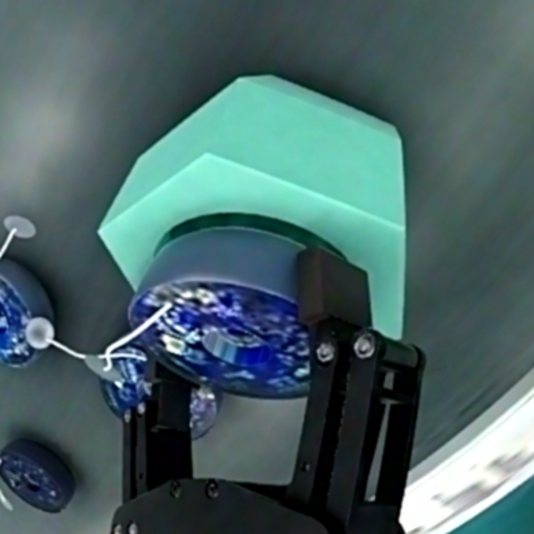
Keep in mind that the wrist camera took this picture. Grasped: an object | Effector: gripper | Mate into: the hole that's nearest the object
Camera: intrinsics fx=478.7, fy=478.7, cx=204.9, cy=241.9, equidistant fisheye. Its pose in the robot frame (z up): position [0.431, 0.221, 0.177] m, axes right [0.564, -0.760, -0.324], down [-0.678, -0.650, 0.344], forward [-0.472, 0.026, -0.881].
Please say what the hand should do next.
Move the object 0.1 cm right. Then slide it straight in.
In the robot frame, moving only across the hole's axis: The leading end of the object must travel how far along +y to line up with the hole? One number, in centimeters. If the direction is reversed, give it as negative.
-0.1
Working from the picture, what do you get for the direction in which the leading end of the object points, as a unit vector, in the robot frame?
[0.35, 0.29, -0.89]
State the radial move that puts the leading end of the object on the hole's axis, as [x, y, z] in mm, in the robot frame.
[0.3, -0.7, -0.1]
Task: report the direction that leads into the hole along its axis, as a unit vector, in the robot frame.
[0.35, 0.29, -0.89]
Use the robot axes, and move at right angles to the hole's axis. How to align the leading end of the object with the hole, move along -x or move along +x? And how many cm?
0.0 cm
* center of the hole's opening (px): (255, 289)
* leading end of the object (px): (251, 294)
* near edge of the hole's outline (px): (273, 217)
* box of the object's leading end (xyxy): [157, 223, 350, 346]
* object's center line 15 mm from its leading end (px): (240, 335)
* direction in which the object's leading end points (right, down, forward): [0.27, -0.73, 0.63]
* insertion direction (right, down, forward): [0.26, -0.74, 0.62]
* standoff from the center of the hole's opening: 0.2 cm
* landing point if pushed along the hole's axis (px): (252, 289)
